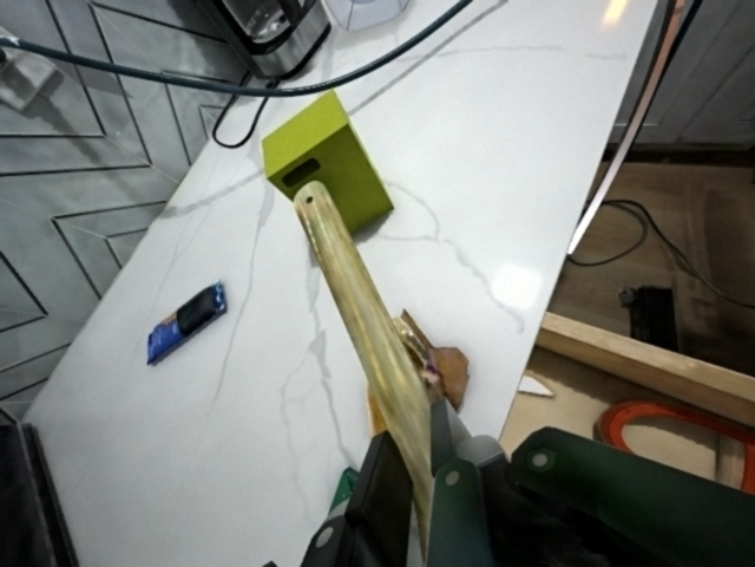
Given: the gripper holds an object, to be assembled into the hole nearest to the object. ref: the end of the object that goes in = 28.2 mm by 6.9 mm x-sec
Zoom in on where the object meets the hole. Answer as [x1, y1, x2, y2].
[190, 120, 380, 310]
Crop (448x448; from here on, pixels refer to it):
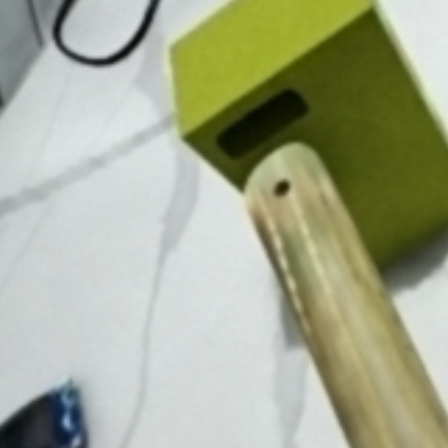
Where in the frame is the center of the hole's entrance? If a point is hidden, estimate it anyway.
x=261, y=124
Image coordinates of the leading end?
x=272, y=160
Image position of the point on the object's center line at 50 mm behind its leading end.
x=322, y=266
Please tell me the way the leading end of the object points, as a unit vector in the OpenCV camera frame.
[-0.42, -0.78, 0.47]
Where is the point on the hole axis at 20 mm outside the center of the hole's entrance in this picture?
x=270, y=165
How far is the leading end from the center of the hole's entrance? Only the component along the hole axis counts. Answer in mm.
12.3 mm
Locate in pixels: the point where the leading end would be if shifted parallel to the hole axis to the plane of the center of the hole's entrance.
x=266, y=136
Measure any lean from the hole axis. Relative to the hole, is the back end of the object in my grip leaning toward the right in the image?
Yes
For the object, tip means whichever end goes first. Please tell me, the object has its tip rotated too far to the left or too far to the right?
Too far to the left.
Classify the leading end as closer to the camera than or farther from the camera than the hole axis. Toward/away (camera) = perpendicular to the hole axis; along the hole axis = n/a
farther
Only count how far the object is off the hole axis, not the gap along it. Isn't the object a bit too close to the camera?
No
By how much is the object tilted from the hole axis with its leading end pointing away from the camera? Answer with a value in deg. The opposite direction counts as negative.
3
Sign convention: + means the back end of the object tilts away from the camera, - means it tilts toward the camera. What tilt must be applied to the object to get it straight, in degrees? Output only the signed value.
+3
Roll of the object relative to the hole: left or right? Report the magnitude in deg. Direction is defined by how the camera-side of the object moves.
left, 1°
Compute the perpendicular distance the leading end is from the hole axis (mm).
4.6 mm
